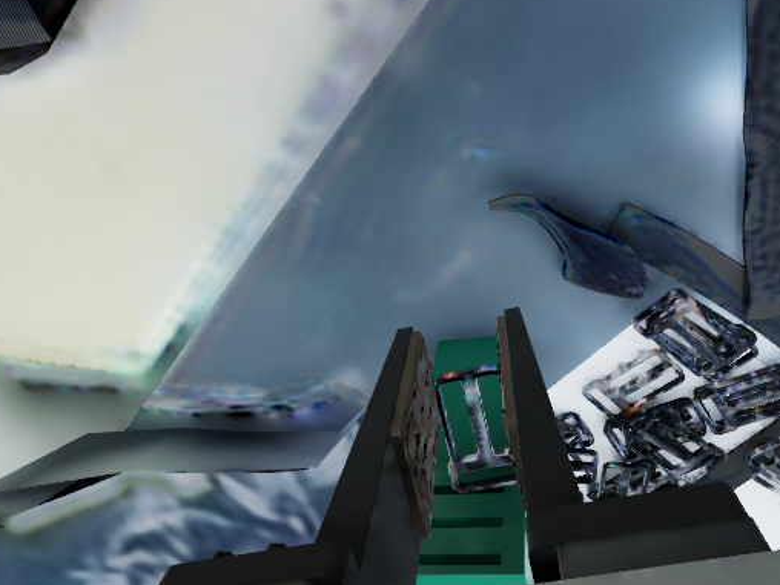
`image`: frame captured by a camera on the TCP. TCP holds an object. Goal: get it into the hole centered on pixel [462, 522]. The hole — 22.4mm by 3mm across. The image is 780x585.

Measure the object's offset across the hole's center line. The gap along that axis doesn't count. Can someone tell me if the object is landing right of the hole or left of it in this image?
It's landing right of it.
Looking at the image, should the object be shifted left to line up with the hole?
Yes
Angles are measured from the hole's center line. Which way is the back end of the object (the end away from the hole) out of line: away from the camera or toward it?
Away from the camera
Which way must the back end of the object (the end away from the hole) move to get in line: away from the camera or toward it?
Toward it
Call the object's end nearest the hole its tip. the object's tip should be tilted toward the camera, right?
no
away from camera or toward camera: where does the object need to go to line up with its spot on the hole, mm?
toward camera, 4.0 mm
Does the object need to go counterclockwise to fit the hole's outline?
No
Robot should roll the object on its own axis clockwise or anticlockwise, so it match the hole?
clockwise
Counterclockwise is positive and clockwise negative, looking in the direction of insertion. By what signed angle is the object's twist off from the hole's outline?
+9°
